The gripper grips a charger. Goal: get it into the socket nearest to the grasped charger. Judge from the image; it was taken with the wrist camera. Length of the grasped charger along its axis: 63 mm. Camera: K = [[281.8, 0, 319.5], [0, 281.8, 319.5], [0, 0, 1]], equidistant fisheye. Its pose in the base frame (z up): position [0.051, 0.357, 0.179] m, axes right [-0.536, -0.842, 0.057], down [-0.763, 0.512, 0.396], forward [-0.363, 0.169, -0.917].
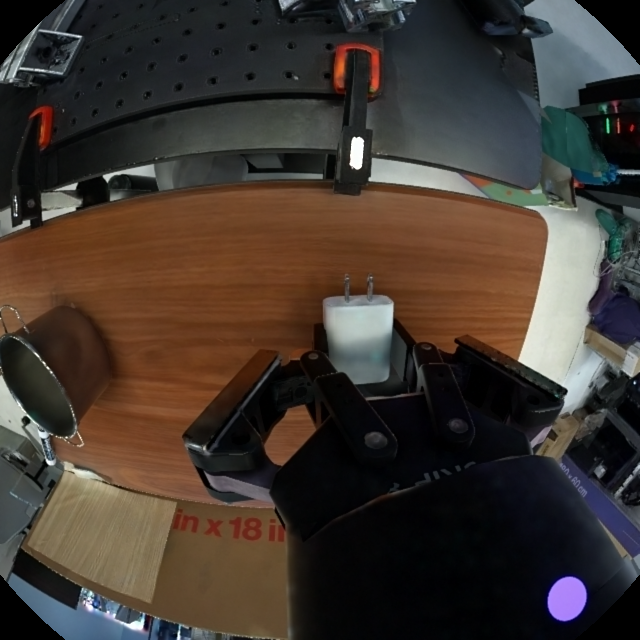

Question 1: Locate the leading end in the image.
[357, 374]
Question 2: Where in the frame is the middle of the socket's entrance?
[394, 385]
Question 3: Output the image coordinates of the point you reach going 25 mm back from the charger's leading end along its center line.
[357, 337]
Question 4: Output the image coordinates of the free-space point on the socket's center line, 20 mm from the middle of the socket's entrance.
[401, 358]
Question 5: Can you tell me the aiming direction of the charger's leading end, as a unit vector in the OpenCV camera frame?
[0.04, 0.94, 0.33]
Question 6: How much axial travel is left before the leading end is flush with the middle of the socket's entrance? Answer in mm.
4.4 mm
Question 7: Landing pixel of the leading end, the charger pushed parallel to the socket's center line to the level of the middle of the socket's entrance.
[356, 380]
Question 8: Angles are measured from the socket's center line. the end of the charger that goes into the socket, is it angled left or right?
right
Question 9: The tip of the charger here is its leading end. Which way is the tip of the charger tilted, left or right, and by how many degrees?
Right, 8 degrees
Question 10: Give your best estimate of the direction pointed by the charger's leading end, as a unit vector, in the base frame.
[-0.86, 0.50, 0.08]
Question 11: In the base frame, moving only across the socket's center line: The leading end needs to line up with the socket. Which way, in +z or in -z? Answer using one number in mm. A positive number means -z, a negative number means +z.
-4.7
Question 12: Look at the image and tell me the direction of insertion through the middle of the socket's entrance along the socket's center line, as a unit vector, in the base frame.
[-0.79, 0.61, 0.00]
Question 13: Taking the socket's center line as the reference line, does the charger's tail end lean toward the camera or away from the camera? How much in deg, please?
2° away
